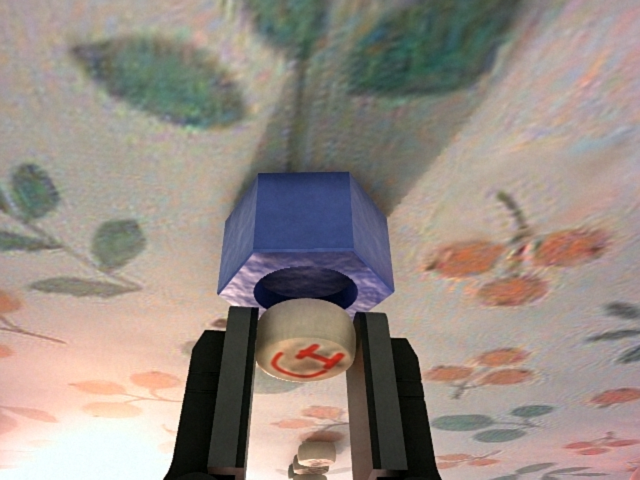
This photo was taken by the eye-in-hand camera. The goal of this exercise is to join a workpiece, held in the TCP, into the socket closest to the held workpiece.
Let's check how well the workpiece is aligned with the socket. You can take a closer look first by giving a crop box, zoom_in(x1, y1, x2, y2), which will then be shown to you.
zoom_in(200, 200, 410, 410)
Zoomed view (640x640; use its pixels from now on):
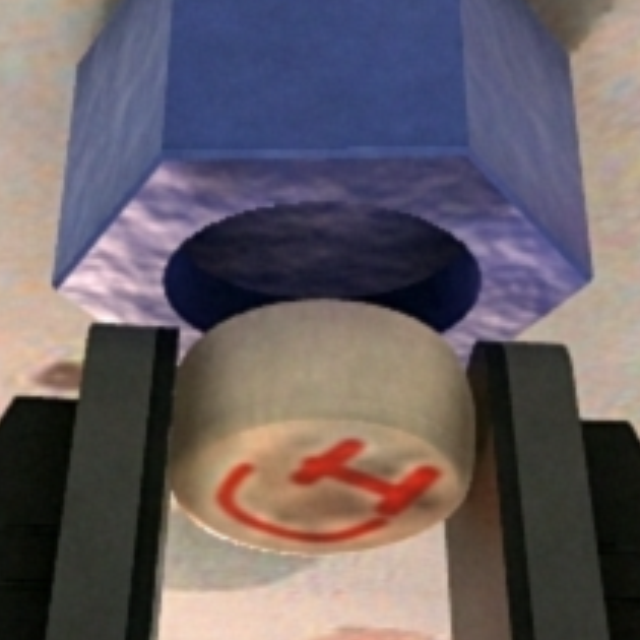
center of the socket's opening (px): (322, 287)
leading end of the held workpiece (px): (320, 377)
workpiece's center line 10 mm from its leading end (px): (321, 489)
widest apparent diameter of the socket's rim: 319 px
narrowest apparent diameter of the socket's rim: 158 px
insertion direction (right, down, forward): [-0.01, -0.81, 0.58]
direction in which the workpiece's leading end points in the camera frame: [-0.03, -0.75, 0.67]
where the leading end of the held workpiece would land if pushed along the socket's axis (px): (320, 314)
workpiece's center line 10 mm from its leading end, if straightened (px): (319, 495)
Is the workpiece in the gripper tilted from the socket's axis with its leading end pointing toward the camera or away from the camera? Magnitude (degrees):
away, 6°
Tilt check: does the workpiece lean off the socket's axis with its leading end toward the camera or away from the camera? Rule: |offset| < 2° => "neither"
away
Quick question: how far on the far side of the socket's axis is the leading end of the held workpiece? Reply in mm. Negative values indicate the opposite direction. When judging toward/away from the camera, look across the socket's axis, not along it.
4.5
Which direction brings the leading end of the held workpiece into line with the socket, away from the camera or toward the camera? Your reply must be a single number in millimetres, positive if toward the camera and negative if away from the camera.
4.5
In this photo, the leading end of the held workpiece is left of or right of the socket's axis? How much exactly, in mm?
left, 0.2 mm
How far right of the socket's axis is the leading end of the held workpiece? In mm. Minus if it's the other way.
-0.2
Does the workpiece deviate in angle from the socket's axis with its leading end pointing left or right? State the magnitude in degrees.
left, 1°
